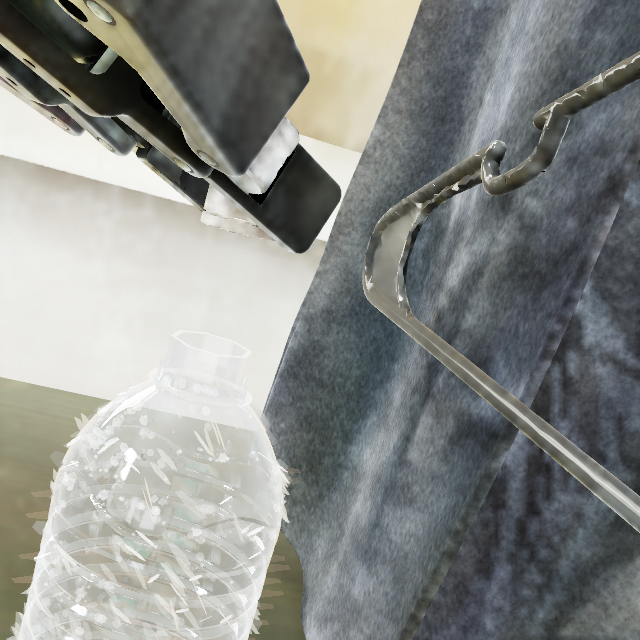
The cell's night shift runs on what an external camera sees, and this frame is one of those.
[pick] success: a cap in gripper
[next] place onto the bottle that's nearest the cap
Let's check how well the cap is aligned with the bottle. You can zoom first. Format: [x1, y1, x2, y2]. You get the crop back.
[120, 180, 350, 410]
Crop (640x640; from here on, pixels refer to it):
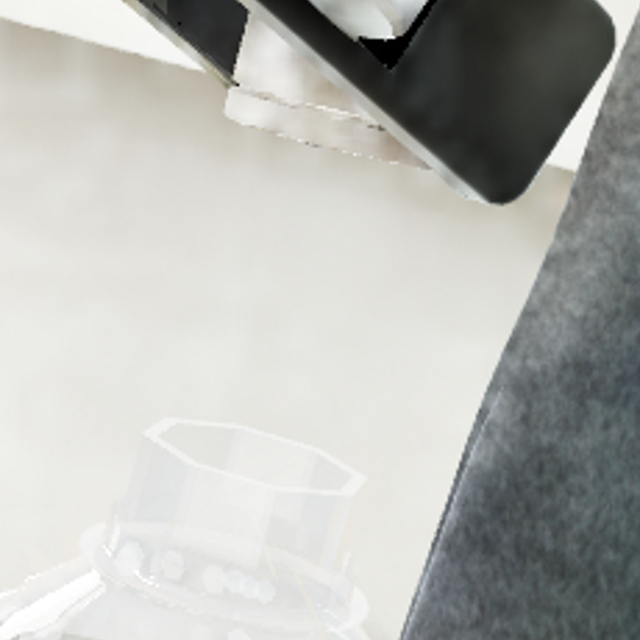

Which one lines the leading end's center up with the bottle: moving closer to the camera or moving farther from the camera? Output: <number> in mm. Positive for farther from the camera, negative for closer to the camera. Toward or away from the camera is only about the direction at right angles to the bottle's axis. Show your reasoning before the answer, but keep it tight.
Leading end at (366, 147), bottle at (256, 456)
Gap along the axis ≈ 32.1 mm
Pushed straight on, it lands at (283, 454)
Its miss has a component of 8.7 px farther from the camera
Scale that way ≈ 2.35 px/mm
Offset = 8.7 / 2.35 = 3.7 mm
Answer: -3.7

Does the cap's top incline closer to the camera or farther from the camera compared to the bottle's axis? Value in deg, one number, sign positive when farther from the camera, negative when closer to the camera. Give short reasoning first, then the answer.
If it were straight, the cap would be seen about 84° from end-on
It's seen about 87° from end-on
Its top leans 87 - 84 = 3° farther from the camera, so its leading end points closer to the camera
Answer: +3

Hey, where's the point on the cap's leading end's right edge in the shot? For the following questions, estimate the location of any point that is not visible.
(506, 180)

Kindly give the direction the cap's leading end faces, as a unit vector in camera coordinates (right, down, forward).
[-0.23, 0.96, 0.14]

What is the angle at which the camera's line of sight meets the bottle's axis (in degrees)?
76 degrees

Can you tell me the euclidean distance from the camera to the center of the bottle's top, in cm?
24.5 cm

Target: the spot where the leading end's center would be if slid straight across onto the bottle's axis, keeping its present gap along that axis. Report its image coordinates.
(339, 144)
